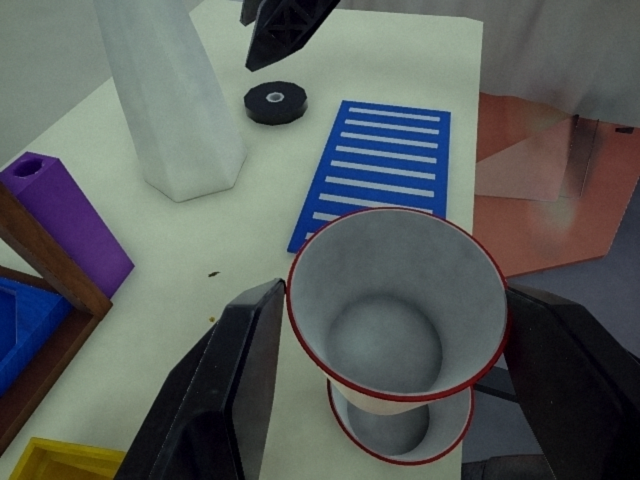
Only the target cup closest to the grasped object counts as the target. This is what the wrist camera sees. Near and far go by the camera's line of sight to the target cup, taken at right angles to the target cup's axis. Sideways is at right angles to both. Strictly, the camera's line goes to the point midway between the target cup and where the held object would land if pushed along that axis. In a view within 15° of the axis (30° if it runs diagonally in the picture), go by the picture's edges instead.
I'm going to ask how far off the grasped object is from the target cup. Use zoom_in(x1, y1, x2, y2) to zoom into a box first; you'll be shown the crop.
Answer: zoom_in(260, 160, 580, 480)
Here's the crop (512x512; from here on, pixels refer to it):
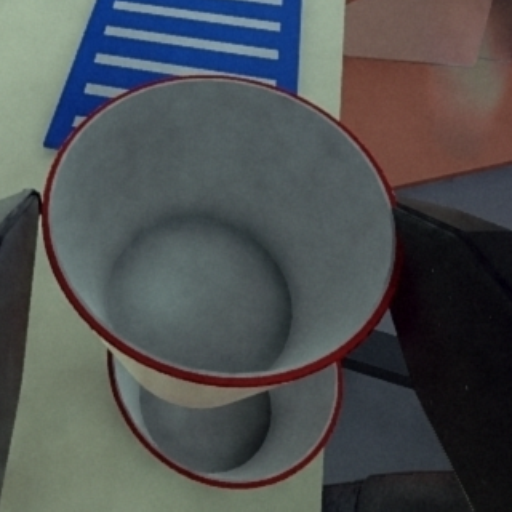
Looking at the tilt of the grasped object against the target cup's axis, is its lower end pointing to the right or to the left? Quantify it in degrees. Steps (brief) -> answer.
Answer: Lower end at (193, 322)
50 mm back along its center line: (216, 202)
If it were straight, that would be at (226, 199)
The difference has a component of 8.1 px to the left
At about 6.7 px/mm, that's 8.1 / 6.7 = 1.2 mm
Its upper end leans asin(1.2 / 50) = 1° that way, so its lower end points to the right
Answer: 1° right
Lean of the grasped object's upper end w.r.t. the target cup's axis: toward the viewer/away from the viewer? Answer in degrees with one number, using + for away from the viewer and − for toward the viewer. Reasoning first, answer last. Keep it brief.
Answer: If it were straight, the grasped object would be seen about 22° from end-on
It's seen about 21° from end-on
Its upper end leans 22 - 21 = 1° toward the viewer, so its lower end points away from the viewer
Answer: -1
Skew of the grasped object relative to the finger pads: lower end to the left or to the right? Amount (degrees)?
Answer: 0°
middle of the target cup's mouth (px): (222, 355)
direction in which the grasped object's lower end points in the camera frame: [0.06, 0.62, 0.78]
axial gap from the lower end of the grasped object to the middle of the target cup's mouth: 13.9 mm
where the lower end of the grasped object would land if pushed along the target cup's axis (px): (187, 344)
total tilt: 2°
